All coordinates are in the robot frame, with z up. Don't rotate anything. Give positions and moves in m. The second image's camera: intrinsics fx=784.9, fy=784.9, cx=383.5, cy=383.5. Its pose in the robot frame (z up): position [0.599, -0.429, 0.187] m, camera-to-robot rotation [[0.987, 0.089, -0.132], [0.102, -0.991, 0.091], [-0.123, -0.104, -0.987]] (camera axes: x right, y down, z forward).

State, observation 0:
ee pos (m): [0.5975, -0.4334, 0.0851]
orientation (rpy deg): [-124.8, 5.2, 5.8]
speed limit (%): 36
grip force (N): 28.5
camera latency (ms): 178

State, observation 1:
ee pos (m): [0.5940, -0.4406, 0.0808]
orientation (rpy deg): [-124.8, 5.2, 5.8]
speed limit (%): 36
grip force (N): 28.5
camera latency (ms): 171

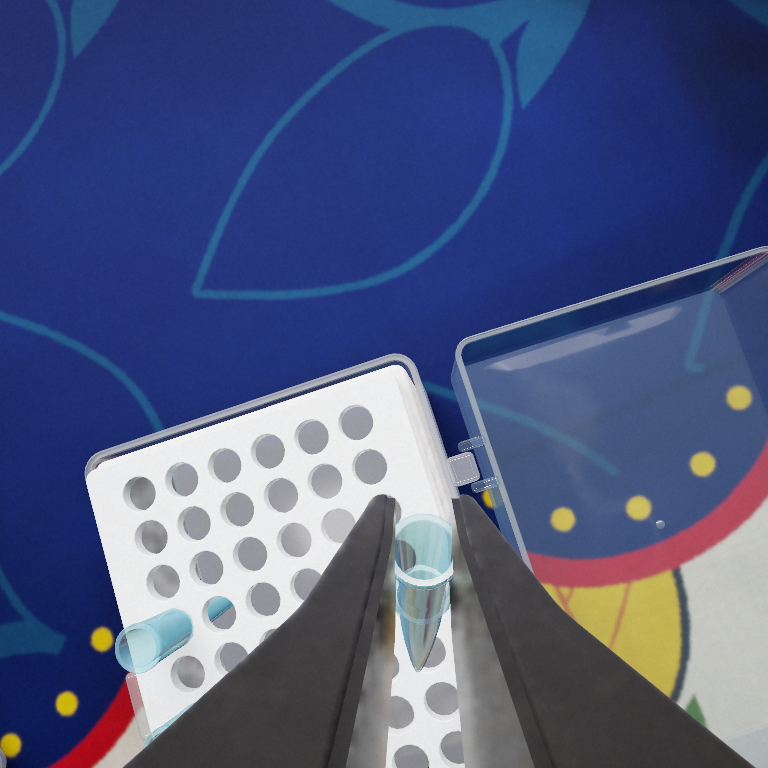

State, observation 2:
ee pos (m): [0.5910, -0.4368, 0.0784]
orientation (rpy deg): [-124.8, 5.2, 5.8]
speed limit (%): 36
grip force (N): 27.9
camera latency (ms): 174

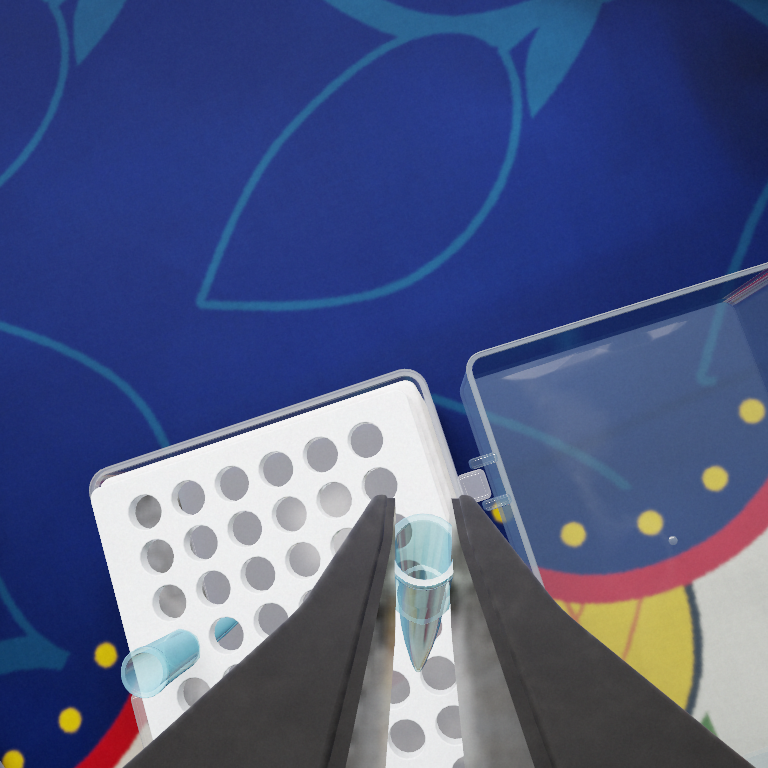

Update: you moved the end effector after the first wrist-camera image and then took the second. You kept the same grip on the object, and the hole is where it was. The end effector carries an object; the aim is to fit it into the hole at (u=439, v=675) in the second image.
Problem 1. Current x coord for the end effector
0.5910
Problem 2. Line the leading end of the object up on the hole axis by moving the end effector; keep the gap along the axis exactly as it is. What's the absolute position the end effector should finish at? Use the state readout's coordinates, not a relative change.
[0.5952, -0.4395, 0.0784]
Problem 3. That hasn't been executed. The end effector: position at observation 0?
[0.5975, -0.4334, 0.0851]
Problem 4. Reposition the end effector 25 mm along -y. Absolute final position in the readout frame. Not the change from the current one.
[0.5910, -0.4618, 0.0784]
